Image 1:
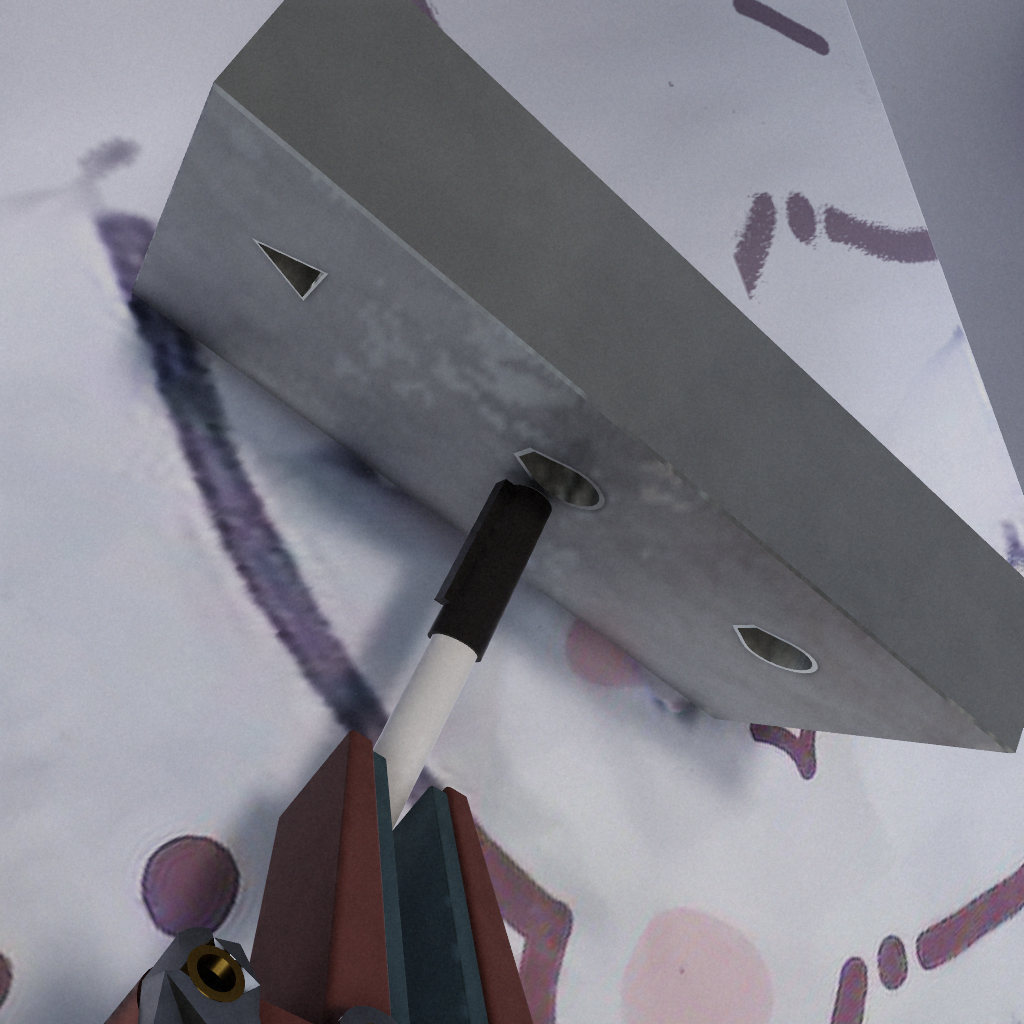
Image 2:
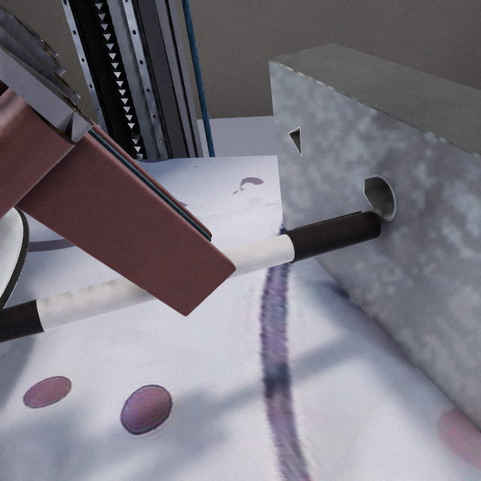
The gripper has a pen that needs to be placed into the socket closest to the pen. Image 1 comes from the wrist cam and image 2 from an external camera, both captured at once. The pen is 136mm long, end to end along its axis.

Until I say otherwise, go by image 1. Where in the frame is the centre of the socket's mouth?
(559, 480)

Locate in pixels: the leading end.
(526, 494)

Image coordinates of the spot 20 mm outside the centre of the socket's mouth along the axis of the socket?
(509, 569)

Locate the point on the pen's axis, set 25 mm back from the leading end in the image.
(471, 602)

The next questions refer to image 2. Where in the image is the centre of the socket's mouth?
(378, 196)

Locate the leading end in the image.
(372, 222)

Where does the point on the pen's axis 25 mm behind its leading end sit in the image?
(310, 239)

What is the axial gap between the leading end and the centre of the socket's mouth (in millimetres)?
2.0 mm

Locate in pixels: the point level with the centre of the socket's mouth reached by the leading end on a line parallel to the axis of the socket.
(376, 221)

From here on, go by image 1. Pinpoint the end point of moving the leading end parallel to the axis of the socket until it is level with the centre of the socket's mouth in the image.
(531, 486)

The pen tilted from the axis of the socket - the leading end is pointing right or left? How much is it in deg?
left, 2.6°

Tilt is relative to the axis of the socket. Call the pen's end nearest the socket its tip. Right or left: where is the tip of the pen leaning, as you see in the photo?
left

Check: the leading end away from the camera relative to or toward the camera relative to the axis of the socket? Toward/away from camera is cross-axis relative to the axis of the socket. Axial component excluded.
away

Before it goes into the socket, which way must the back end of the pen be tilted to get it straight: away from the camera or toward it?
The back end must be tilted 4.9° away from the camera.

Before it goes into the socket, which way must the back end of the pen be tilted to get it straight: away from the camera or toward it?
The back end must be tilted 4.9° away from the camera.

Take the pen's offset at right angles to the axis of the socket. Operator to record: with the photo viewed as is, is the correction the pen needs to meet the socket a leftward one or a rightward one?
Rightward

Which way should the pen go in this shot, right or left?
It should go right.

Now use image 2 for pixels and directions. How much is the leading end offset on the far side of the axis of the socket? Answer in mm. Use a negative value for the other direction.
6.8
